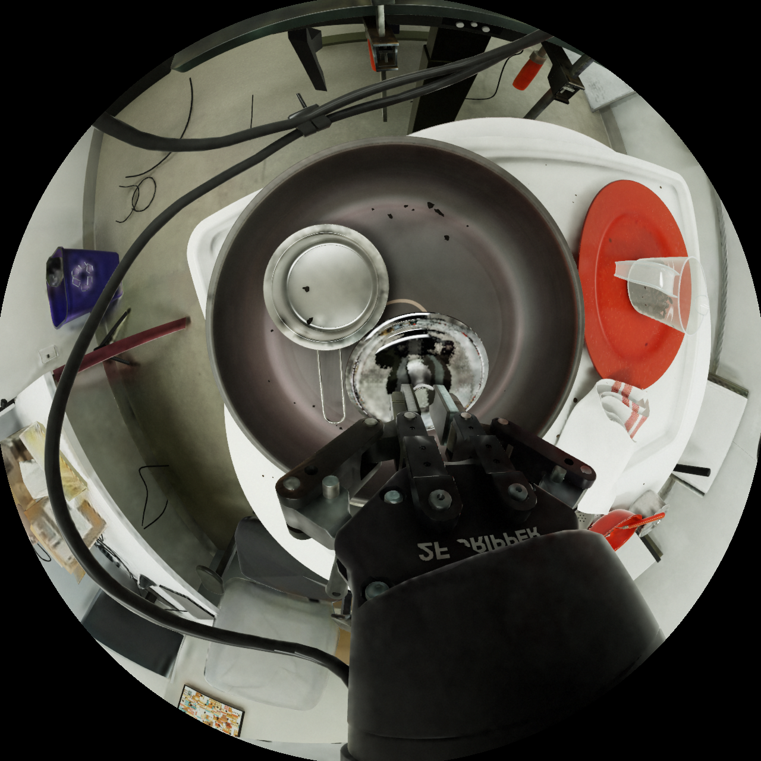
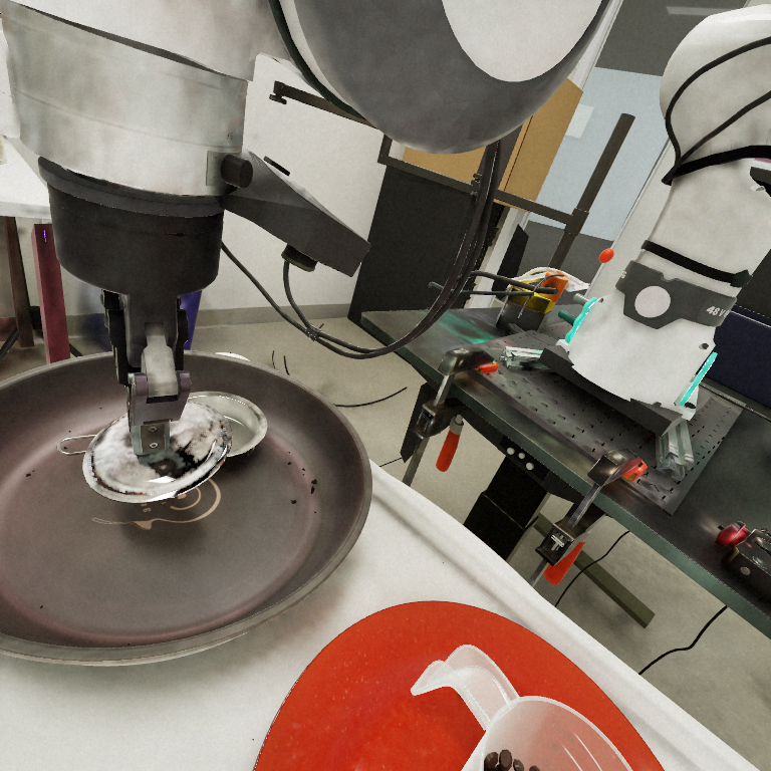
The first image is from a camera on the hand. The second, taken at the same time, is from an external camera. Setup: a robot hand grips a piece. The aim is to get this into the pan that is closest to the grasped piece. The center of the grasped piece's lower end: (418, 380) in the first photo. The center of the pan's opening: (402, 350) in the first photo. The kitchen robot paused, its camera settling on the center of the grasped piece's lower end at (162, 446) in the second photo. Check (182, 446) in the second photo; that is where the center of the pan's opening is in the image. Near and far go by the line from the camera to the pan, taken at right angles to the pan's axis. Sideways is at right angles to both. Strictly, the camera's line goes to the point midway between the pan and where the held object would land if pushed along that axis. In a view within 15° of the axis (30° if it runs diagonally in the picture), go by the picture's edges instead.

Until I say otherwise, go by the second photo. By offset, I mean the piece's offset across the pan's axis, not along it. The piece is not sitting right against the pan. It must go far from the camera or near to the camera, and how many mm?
Far from the camera, by 14 mm.
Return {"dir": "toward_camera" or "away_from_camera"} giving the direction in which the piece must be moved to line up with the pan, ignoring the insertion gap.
{"dir": "away_from_camera"}
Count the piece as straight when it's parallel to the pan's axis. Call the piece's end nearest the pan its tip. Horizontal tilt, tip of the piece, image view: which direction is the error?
Right
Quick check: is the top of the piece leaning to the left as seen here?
Yes.
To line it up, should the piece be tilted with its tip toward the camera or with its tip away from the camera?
Tilt it 6° with its tip toward the camera.
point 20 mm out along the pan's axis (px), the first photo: (404, 359)
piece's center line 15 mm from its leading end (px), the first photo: (422, 394)
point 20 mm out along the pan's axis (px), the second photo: (183, 427)
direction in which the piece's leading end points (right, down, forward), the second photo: [-0.10, 0.76, 0.64]
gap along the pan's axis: 14 mm
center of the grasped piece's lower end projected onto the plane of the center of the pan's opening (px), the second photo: (161, 460)
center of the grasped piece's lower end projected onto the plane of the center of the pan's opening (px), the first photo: (416, 373)
